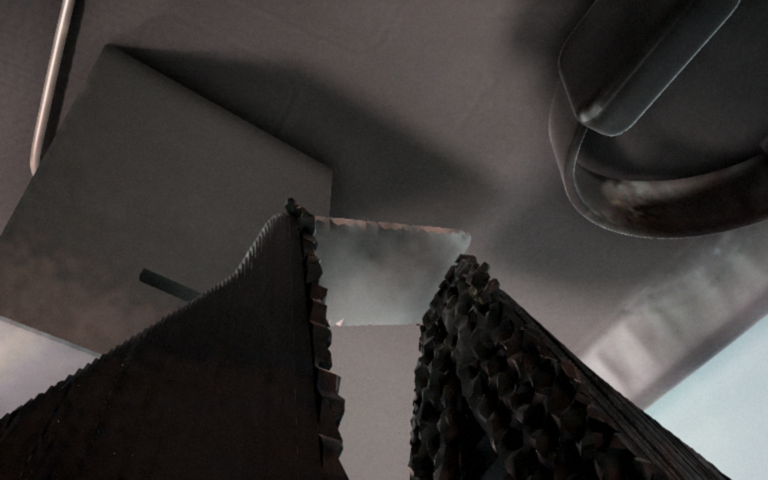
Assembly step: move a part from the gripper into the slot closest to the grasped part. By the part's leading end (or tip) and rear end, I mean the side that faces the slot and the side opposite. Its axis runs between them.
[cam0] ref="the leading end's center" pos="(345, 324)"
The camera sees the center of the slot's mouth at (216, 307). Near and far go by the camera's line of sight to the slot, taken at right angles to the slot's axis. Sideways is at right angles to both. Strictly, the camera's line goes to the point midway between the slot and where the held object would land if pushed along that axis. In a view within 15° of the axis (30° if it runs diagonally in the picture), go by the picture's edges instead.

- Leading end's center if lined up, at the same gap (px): (302, 205)

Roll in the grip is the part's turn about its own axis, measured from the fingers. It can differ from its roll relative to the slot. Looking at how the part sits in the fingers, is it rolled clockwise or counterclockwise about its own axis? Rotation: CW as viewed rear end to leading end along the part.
Counterclockwise

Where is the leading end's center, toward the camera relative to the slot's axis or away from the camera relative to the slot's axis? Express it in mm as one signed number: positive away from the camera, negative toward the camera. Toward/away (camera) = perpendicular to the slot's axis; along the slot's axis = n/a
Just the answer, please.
-15.5

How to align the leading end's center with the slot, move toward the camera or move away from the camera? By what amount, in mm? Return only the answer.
Away, 15.5 mm
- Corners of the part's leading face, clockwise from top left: (257, 321), (417, 319), (421, 326), (261, 329)
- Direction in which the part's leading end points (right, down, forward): [-0.39, 0.78, 0.49]

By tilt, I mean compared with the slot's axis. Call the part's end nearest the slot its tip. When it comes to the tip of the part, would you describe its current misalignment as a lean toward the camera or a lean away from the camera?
Toward

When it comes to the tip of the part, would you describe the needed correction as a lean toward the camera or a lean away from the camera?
Away
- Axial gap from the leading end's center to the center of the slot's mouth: 32.1 mm
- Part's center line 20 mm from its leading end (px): (396, 223)
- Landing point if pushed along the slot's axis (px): (245, 419)

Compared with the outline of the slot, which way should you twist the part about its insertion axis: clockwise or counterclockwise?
Twist it clockwise.

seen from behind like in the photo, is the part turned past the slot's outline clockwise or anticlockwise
anticlockwise
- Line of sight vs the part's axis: 54°
